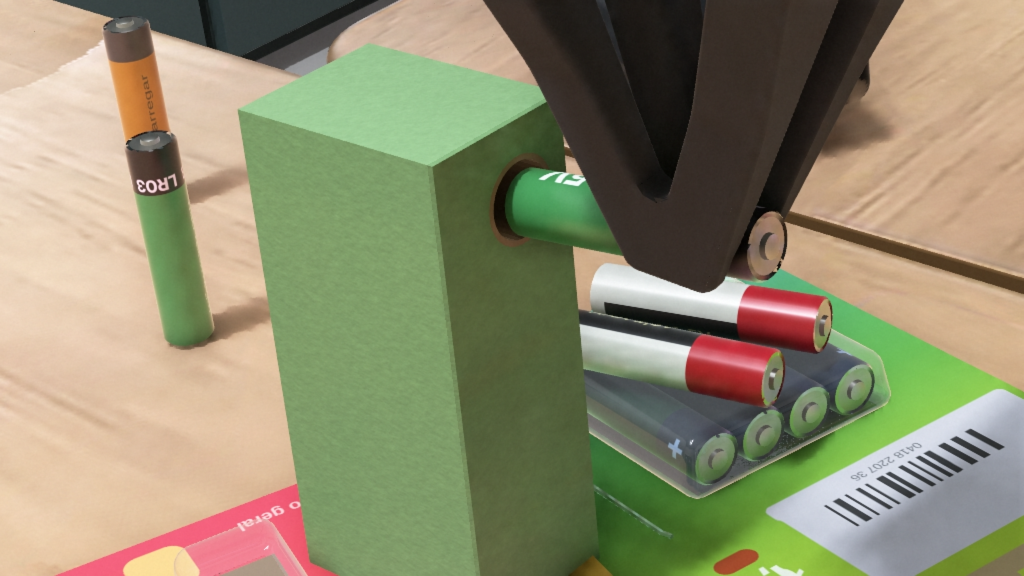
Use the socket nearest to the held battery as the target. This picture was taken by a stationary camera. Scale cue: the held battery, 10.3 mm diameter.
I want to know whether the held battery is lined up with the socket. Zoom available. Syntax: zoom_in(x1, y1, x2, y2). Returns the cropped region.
zoom_in(460, 130, 630, 300)
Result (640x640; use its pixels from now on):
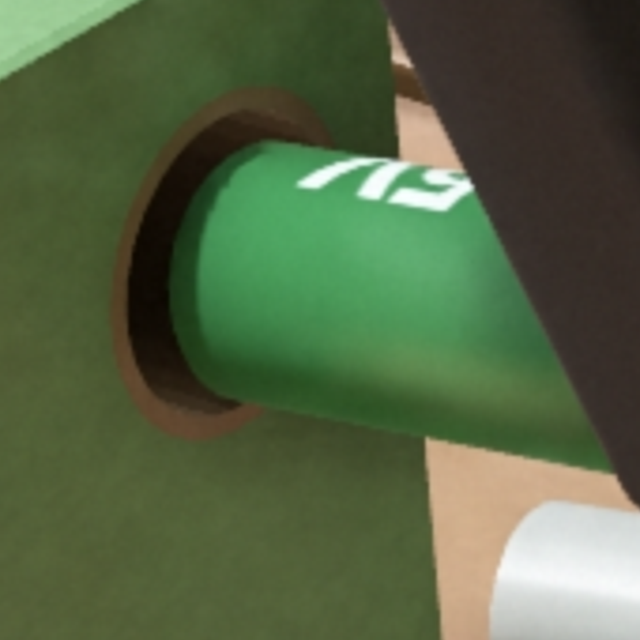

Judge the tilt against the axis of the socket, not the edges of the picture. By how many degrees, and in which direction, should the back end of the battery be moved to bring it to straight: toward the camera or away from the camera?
2°, away from the camera

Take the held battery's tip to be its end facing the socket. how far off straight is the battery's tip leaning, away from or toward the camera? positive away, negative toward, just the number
+2°

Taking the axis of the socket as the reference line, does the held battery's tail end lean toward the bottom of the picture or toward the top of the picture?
Up

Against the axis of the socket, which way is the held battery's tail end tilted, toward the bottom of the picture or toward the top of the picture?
Up

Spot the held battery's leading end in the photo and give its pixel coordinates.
(246, 268)

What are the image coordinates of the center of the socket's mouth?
(230, 263)

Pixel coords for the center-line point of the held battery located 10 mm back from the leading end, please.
(443, 305)

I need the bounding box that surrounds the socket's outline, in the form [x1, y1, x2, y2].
[126, 108, 331, 416]

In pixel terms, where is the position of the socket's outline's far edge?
(321, 290)

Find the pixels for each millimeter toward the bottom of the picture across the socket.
25.5

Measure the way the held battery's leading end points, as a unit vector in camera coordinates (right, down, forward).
[-0.75, -0.16, 0.64]

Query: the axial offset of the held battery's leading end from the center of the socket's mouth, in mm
0.5

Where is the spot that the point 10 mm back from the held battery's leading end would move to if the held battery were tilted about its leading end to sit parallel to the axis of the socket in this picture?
(444, 327)
